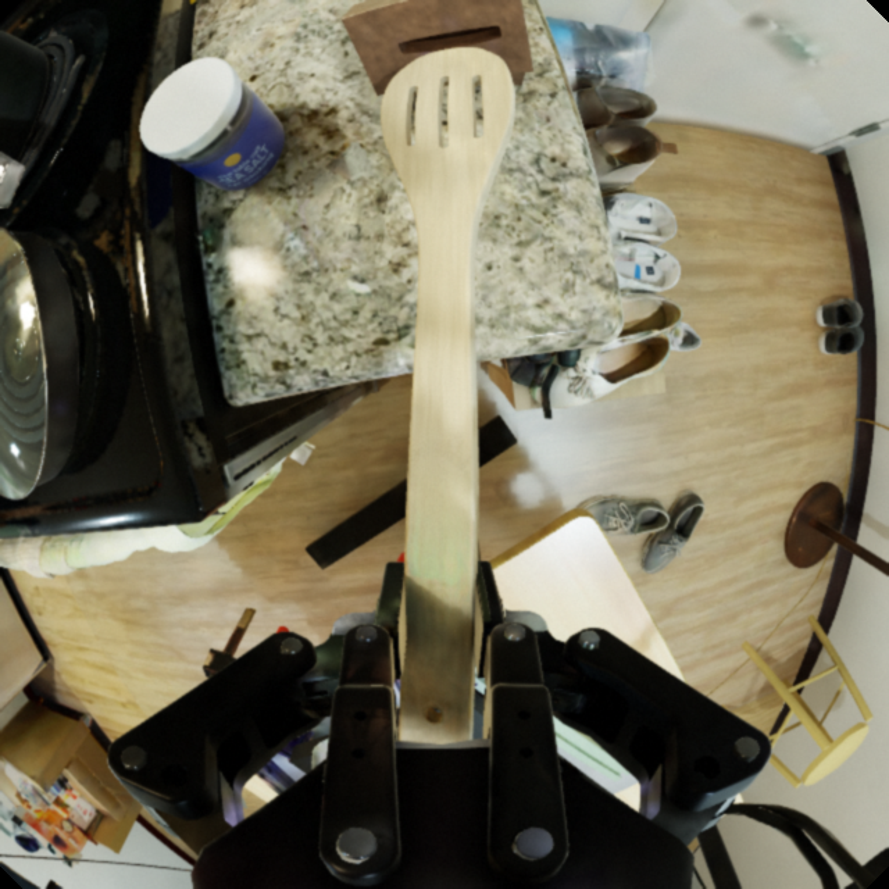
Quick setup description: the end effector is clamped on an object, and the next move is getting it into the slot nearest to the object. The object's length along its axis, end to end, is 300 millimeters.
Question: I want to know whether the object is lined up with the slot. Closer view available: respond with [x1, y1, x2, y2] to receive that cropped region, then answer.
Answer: [250, 0, 670, 420]
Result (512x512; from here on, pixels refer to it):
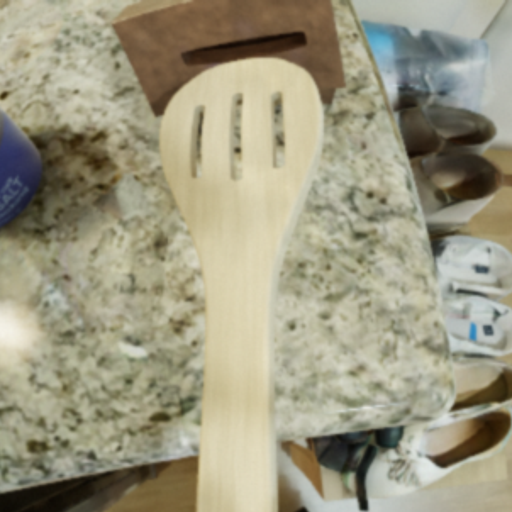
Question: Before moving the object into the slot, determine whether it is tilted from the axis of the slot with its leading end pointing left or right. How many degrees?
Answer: Left, 7°
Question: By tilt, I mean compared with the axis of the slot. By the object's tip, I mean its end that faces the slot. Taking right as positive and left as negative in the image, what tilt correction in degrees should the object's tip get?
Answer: 7°
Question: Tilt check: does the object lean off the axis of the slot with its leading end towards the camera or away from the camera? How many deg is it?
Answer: Towards, 11°
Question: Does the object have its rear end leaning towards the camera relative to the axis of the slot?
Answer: No
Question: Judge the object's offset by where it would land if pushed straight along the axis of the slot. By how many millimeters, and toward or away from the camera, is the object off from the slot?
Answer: 5 mm toward the camera.
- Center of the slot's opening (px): [243, 49]
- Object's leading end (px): [242, 64]
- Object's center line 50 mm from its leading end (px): [241, 139]
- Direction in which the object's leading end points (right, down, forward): [0.02, -1.00, 0.04]
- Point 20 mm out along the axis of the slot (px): [239, 64]
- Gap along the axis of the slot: 31 mm
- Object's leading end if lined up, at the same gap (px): [237, 73]
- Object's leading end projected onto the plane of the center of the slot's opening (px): [248, 41]
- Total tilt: 13°
